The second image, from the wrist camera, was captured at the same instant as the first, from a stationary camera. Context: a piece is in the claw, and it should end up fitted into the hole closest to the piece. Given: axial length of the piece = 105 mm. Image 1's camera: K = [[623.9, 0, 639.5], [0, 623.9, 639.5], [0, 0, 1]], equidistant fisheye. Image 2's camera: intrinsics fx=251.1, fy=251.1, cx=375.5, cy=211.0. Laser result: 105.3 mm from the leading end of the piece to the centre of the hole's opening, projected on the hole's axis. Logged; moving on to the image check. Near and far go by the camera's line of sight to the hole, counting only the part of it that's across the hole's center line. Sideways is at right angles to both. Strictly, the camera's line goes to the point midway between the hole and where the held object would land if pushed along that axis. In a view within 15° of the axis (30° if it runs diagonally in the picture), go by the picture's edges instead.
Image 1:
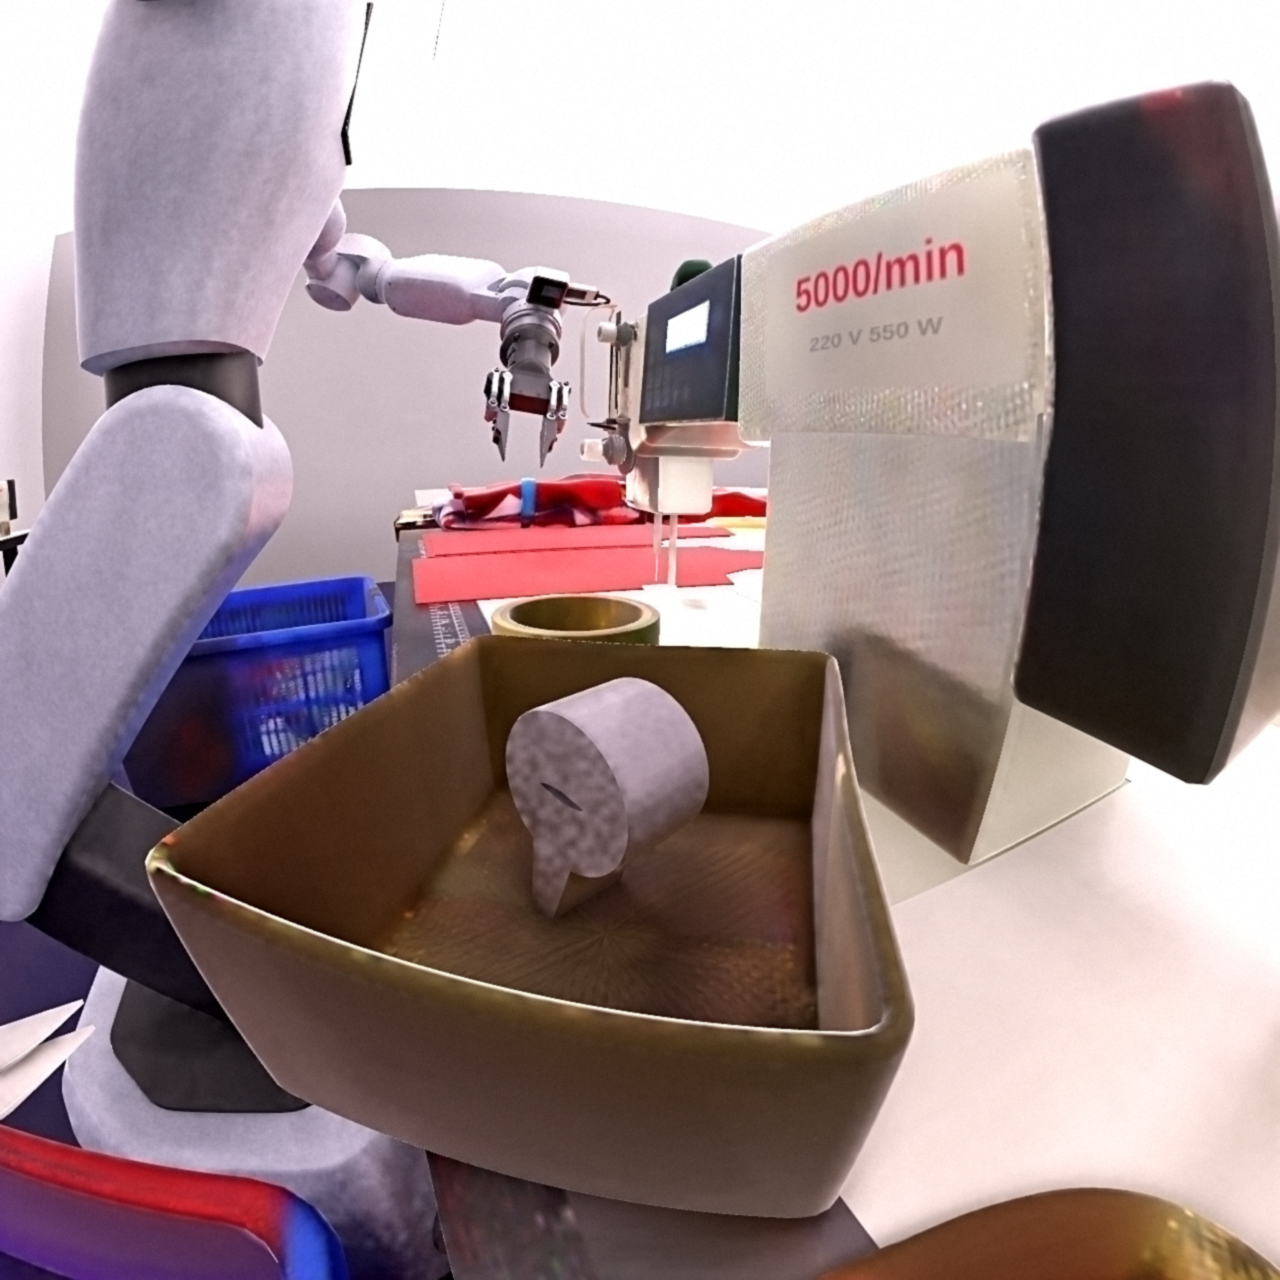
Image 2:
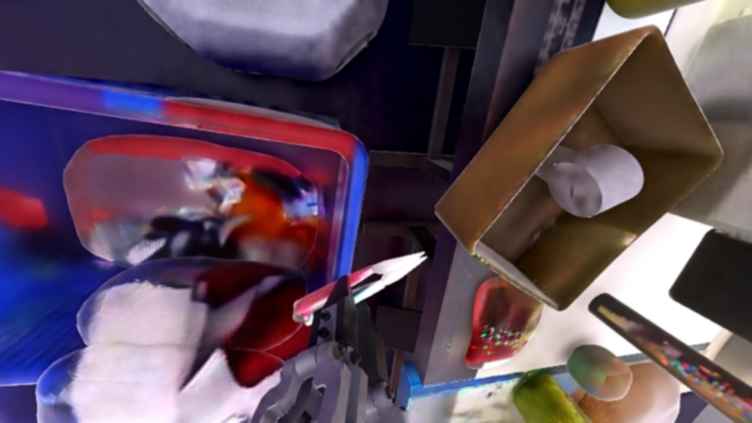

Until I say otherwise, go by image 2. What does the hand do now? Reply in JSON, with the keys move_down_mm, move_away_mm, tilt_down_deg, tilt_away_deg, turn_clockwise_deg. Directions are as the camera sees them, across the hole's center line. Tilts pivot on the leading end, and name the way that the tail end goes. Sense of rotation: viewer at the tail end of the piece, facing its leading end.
{"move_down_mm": 2.6, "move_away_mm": -2.5, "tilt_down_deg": 0, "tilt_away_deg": -10, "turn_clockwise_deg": 0}
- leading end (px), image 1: [88, 1013]
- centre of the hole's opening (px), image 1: [561, 796]
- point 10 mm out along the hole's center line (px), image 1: [525, 813]
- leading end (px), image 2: [425, 254]
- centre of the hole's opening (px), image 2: [571, 190]
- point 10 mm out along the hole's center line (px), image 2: [558, 196]
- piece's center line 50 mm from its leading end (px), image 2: [360, 286]
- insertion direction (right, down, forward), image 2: [0.91, -0.42, 0.02]
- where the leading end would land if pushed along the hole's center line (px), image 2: [567, 187]
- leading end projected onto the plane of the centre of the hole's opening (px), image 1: [560, 809]
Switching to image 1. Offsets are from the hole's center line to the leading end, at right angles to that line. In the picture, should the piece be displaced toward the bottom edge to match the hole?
No
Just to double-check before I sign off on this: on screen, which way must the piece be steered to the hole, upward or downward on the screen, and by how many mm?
Upward, 2.5 mm
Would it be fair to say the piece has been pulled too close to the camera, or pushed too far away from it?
pushed
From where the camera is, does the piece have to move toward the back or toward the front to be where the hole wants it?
front
